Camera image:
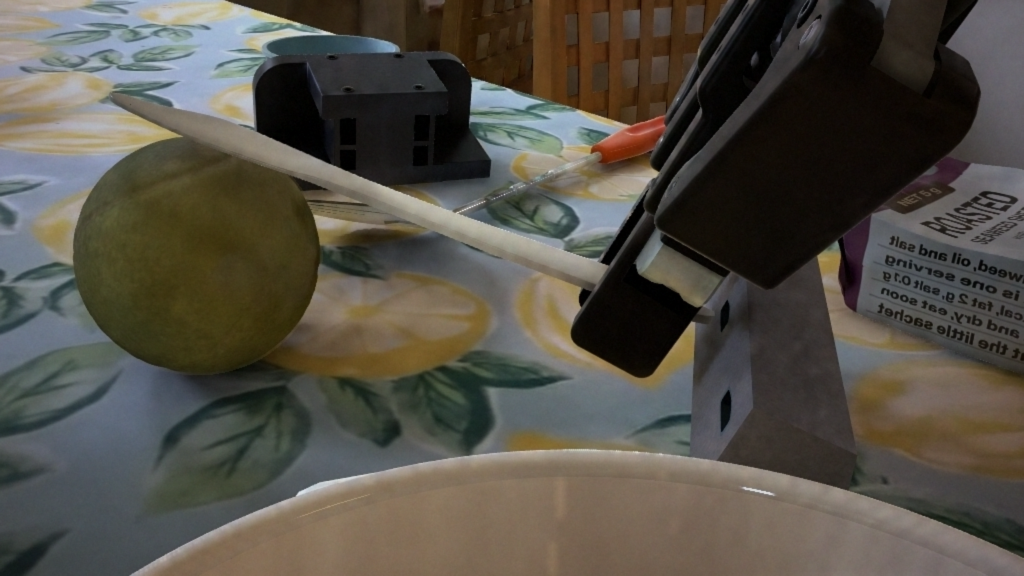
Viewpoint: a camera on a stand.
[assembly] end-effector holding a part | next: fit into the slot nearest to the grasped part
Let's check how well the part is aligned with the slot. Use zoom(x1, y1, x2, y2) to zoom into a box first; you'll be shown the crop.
zoom(670, 270, 770, 370)
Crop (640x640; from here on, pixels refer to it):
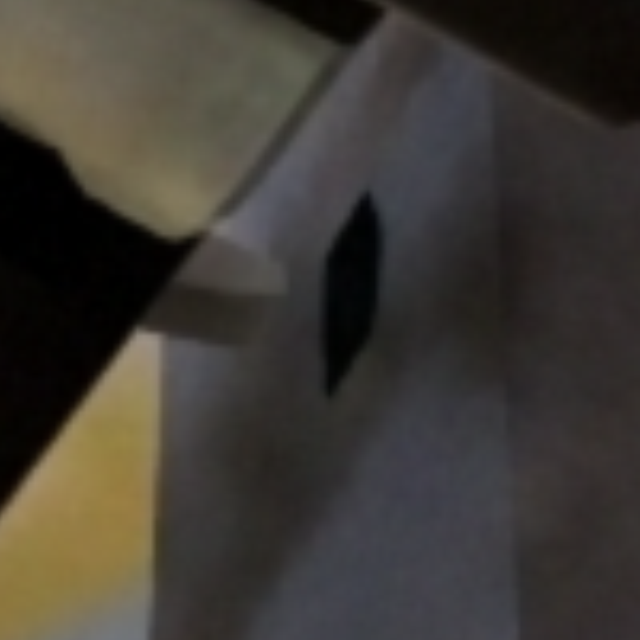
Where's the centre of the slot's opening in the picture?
(351, 286)
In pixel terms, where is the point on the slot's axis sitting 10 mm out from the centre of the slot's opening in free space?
(108, 173)
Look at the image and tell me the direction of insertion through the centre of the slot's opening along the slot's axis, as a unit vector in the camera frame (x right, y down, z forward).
[0.91, 0.42, 0.03]
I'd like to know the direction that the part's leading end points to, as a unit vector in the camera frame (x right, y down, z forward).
[0.94, 0.35, -0.03]
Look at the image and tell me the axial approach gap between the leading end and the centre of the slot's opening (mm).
1.9
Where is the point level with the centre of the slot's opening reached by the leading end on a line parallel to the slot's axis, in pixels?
(319, 331)
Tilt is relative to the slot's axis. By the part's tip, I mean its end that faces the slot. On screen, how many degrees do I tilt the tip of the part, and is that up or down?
4.2°, down
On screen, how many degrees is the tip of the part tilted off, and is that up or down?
4.2°, up
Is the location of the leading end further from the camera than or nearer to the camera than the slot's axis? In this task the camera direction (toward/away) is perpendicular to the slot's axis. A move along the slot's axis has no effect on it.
further
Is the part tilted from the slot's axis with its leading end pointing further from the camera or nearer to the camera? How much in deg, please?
3.1° nearer
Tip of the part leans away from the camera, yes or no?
No
